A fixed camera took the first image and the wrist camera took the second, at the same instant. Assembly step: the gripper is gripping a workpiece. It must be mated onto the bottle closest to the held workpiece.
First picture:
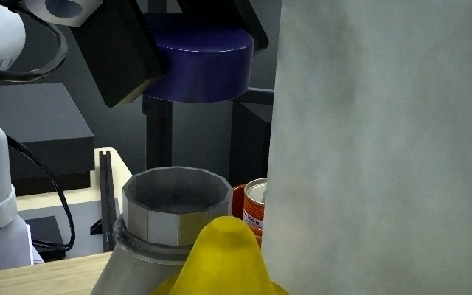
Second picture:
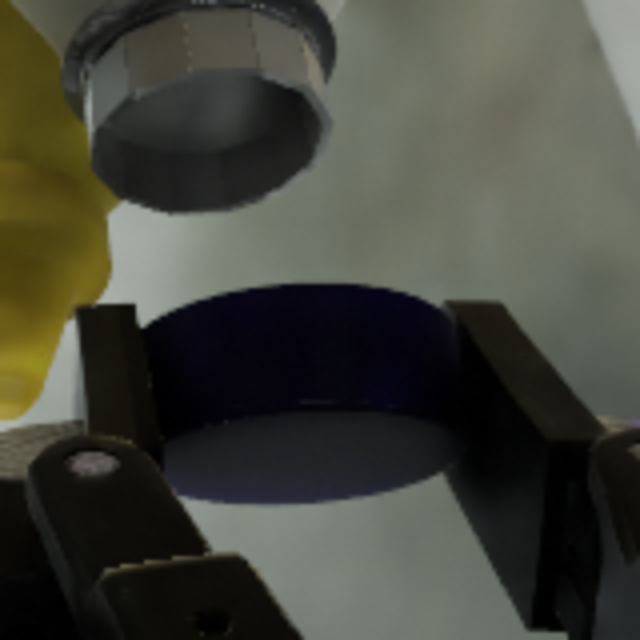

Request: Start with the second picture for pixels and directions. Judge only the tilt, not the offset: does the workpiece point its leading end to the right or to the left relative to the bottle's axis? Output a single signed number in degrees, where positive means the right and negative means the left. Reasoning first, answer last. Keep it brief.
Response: Leading end at (287, 348)
10 mm back along its center line: (296, 428)
If it were straight, that would be at (301, 423)
The difference has a component of 6.1 px to the left
At about 8.49 px/mm, that's 6.1 / 8.49 = 0.7 mm
Its tail end leans asin(0.7 / 10) = 4° that way, so its leading end points to the right
So: 4
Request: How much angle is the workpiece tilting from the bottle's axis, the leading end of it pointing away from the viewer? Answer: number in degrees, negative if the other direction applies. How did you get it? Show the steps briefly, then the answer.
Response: If it were straight, the workpiece would be seen about 62° from end-on
It's seen about 69° from end-on
Its tail end leans 69 - 62 = 7° away from the viewer, so its leading end points toward the viewer
So: -7
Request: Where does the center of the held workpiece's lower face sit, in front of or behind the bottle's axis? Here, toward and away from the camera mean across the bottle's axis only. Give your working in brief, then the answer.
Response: The second picture: leading end at (287, 348), bottle at (210, 146)
The first picture: leading end at (182, 76), bottle at (178, 187)
Let g be the gap along the axis, d the offset away from the second picture's camera, and s the offset to the right in the second picture
s ≈ 5.4 mm
In the second picture it looks 26.0 mm out along the axis: 0.8 g + 0.6 d - 0.01 s = 26.0
In the first picture it looks 33.6 mm out along the axis: 0.9 g - 0.23 d + 0.37 s = 33.6
Solving: g = 34.5 mm, d = -2.5 mm
So: In front
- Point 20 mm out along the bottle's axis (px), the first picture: (179, 127)
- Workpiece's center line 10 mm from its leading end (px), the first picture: (185, 44)
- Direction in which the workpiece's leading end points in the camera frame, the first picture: [-0.13, 0.88, 0.46]
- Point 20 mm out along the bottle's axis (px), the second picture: (230, 267)
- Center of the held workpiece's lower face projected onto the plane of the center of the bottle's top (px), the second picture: (246, 129)
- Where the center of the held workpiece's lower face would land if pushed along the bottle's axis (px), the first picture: (180, 179)
